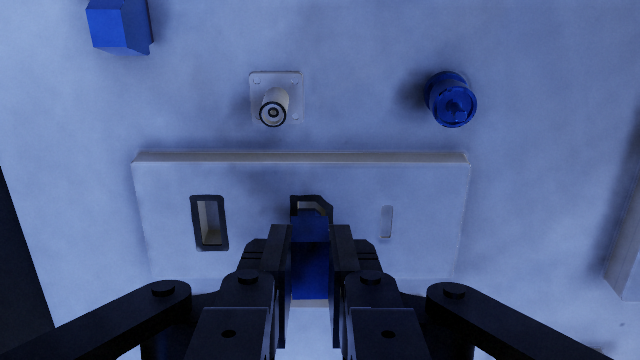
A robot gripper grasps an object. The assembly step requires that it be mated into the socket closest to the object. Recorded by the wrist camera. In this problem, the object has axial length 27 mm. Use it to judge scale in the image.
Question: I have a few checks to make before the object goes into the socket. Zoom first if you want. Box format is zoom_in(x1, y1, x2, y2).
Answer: zoom_in(250, 150, 370, 270)
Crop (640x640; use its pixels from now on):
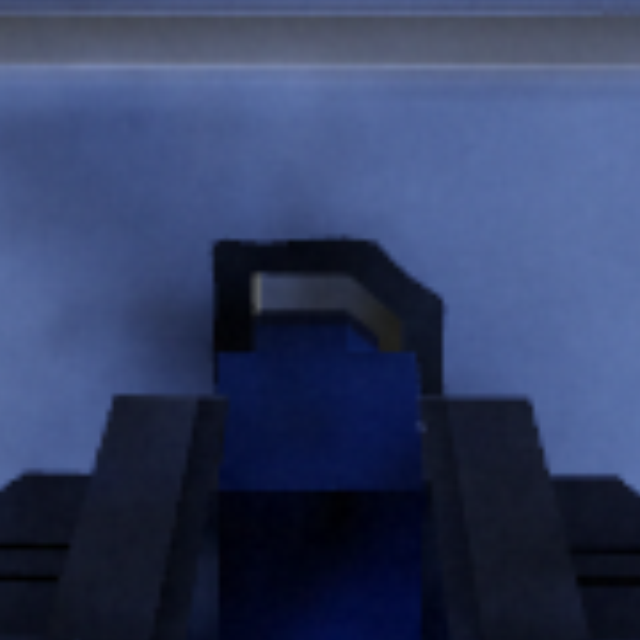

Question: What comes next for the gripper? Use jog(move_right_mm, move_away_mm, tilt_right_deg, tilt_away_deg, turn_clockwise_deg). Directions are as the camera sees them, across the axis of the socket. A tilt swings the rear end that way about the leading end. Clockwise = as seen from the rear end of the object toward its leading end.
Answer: jog(0.3, -0.1, -1, 5, 0)
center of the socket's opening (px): (325,392)
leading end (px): (319,420)
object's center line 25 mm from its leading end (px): (319,630)
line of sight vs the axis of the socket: 33.2 deg
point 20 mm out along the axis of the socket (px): (319,571)
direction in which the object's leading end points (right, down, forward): [-0.02, -0.40, 0.92]
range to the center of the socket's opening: 17.8 cm
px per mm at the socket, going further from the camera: 12.3
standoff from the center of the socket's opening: 3.2 mm
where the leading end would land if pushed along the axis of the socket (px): (320,394)
